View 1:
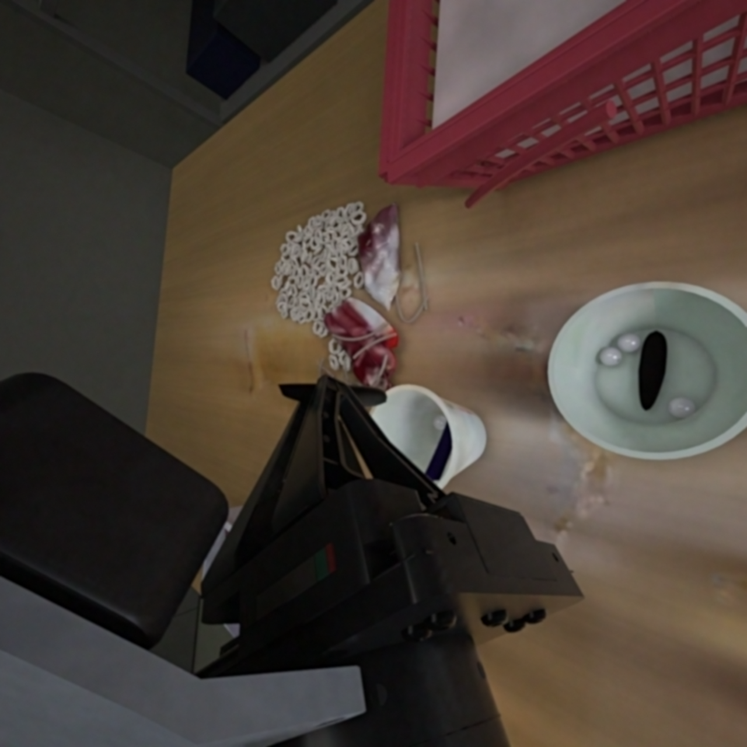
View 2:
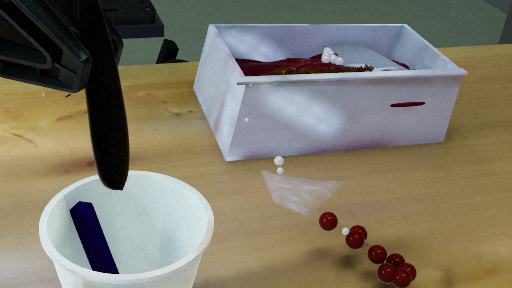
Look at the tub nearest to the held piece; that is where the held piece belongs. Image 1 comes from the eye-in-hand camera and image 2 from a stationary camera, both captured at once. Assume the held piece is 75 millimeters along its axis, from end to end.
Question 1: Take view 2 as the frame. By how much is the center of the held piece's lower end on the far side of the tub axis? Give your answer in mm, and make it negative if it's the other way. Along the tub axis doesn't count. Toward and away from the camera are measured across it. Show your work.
View 2: leading end at (116, 187), tub at (128, 219)
View 1: leading end at (383, 398), tub at (406, 441)
Let g be the gap along the axis, d the offset away from view 2's camera, and s the offset to the right in view 2
s ≈ -4.4 mm
In view 2 it looks 11.5 mm out along the axis: 0.78 g + 0.63 d + 0.01 s = 11.5
In view 1 it looks -24.7 mm across the axis (down is positive): 0.92 d - 0.4 s = -24.7
Solving: g = 38.0 mm, d = -28.8 mm
So: -28.8
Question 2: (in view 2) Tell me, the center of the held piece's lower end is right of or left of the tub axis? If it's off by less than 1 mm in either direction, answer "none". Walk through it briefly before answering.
Leading end at (116, 187), tub at (128, 219)
Gap along the axis ≈ 38.0 mm
Pushed straight in, it lands at (118, 265)
Its miss has a component of 10.9 px left
Scale that way ≈ 2.47 px/mm
Offset = 10.9 / 2.47 = 4.4 mm
So: left
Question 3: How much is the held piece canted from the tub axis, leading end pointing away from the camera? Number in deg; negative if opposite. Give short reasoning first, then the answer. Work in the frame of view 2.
If it were straight, the held piece would be seen about 54° from end-on
It's seen about 52° from end-on
Its rear end leans 54 - 52 = 2° closer to the camera, so its leading end points farther from the camera
So: 2
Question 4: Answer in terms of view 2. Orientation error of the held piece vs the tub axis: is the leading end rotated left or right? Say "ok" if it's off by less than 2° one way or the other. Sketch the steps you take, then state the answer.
Leading end at (116, 187)
50 mm back along its center line: (99, 63)
If it were straight, that would be at (113, 61)
The difference has a component of 14.6 px left
At about 3.23 px/mm, that's 14.6 / 3.23 = 4.5 mm
Its rear end leans asin(4.5 / 50) = 5° that way, so its leading end points right
So: right
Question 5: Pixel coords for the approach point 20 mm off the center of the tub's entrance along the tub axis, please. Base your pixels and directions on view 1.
(387, 443)
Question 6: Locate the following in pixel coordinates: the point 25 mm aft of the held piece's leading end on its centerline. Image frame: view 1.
(356, 396)
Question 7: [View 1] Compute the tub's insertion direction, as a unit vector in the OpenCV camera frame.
[0.65, 0.08, 0.75]
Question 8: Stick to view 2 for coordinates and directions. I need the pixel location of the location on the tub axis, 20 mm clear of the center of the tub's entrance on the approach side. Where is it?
(128, 181)
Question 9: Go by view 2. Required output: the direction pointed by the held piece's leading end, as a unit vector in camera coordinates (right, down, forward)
[-0.02, 0.82, 0.57]
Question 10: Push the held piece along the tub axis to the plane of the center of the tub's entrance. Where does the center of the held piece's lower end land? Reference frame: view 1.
(421, 400)
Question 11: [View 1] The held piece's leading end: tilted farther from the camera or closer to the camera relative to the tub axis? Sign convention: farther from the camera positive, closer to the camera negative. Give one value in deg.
6
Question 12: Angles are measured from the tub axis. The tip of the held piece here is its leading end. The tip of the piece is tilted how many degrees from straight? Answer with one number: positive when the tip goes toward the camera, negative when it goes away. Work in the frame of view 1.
-6°
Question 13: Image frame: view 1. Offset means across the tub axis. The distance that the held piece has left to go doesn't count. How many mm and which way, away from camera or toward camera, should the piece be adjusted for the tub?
13.1 mm away from the camera.
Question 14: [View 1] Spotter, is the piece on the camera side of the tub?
Yes
